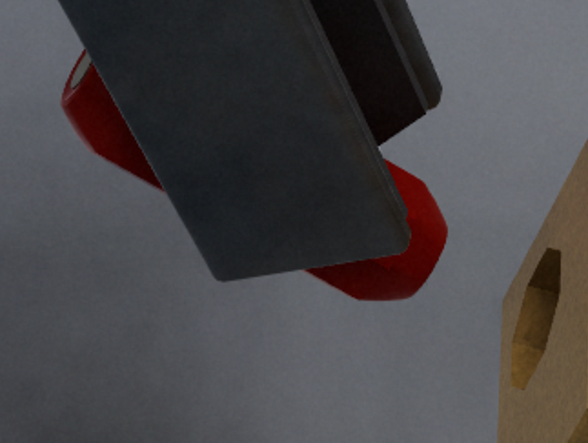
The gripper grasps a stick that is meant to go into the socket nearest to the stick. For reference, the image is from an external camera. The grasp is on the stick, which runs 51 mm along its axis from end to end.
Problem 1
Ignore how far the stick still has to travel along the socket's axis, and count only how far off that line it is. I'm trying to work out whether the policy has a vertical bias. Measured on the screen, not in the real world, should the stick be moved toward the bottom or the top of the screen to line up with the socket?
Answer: Bottom
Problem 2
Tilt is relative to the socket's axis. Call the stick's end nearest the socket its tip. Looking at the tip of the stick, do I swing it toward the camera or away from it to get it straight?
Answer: Toward
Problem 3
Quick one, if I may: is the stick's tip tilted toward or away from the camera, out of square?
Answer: Away
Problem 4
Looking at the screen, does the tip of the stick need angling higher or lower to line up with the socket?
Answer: Higher
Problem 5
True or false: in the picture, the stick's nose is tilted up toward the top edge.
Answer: False
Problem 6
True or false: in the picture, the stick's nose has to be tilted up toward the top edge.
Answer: True
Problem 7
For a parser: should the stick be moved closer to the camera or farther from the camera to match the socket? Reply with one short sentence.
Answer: It should be moved closer to the camera.
